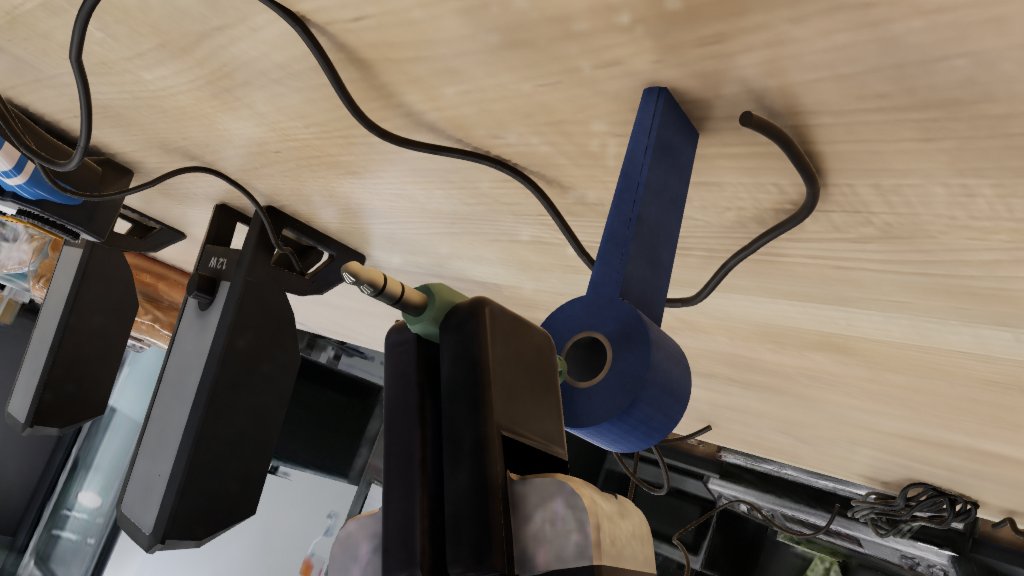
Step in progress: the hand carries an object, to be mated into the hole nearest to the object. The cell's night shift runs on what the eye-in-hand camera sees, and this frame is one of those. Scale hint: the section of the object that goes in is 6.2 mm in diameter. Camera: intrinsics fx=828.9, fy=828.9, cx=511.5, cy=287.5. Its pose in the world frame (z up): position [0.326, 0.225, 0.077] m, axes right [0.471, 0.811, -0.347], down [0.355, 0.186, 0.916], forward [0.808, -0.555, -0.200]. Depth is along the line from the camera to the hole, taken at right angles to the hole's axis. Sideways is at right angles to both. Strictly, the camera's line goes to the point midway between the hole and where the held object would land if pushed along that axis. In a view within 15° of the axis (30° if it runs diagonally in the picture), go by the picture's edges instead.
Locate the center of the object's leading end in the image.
(553, 371)
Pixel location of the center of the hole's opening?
(585, 359)
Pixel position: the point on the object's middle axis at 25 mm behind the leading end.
(467, 329)
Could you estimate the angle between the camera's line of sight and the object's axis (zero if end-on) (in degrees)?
35
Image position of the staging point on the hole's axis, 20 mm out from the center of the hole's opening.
(525, 320)
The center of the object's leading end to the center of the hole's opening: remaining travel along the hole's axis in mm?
3.2 mm
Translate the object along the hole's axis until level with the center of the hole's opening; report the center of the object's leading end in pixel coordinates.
(562, 376)
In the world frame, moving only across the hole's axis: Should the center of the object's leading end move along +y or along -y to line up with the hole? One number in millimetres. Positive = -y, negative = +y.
-3.3
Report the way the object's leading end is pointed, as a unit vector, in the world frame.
[1.00, 0.08, -0.04]
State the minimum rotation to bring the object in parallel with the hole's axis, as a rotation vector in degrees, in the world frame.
[0, -3, 0]
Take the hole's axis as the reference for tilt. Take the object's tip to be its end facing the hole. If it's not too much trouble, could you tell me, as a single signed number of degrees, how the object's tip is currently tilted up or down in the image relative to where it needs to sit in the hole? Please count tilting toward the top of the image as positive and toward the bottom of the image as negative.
+3°
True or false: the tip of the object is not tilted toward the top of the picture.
False
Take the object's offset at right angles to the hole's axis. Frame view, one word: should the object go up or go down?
up
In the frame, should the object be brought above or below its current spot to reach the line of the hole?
Above
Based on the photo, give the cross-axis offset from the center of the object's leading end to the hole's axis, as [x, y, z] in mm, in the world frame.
[-0.2, 3.3, -4.1]
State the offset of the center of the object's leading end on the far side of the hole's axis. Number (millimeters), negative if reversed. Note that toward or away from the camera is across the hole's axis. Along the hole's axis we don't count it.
+2.2
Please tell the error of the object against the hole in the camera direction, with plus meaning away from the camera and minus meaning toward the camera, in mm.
+2.2 mm
